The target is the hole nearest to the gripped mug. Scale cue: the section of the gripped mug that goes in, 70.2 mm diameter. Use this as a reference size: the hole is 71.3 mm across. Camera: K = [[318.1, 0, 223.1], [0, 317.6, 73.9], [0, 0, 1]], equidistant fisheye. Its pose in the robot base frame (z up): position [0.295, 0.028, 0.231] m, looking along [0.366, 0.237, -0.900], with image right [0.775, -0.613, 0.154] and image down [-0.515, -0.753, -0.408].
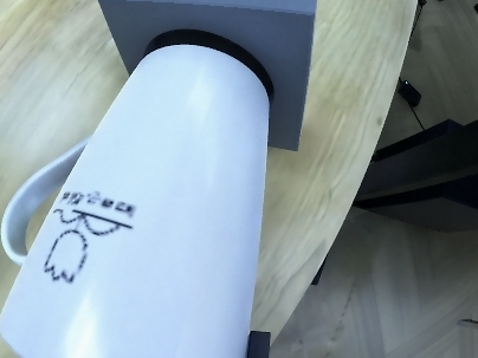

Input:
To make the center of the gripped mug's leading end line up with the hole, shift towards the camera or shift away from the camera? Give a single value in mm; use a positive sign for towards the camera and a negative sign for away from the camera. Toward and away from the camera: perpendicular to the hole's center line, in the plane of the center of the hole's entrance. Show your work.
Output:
Leading end at [201, 94], hole at [205, 84]
Gap along the axis ≈ 7.0 mm
Pushed straight in, it lands at [205, 83]
Its miss has a component of 0.5 px towards the camera
Scale that way ≈ 1.18 px/mm
Offset = 0.5 / 1.18 = 0.4 mm
So: -0.4
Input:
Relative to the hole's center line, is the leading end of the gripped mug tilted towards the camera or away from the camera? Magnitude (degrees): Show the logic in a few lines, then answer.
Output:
If it were straight, the gripped mug would be seen about 55° from end-on
It's seen about 52° from end-on
Its back end leans 55 - 52 = 3° towards the camera, so its leading end points away from the camera
So: away, 3°
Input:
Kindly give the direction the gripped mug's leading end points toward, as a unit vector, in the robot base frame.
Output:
[0.77, 0.57, -0.29]
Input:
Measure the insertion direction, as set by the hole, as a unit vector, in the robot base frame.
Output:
[0.83, 0.50, -0.25]
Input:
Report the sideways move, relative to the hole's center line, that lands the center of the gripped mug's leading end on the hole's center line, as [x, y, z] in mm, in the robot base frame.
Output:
[-0.1, 0.0, -0.4]
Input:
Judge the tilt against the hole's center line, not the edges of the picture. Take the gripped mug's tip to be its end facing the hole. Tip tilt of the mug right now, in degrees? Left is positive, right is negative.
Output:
+5°
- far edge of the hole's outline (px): [190, 116]
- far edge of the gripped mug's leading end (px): [186, 126]
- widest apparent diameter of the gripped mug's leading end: 132 px
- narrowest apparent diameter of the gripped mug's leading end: 84 px
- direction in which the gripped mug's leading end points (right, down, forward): [0.20, -0.70, 0.68]
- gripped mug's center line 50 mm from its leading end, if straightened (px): [161, 182]
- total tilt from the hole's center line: 6°
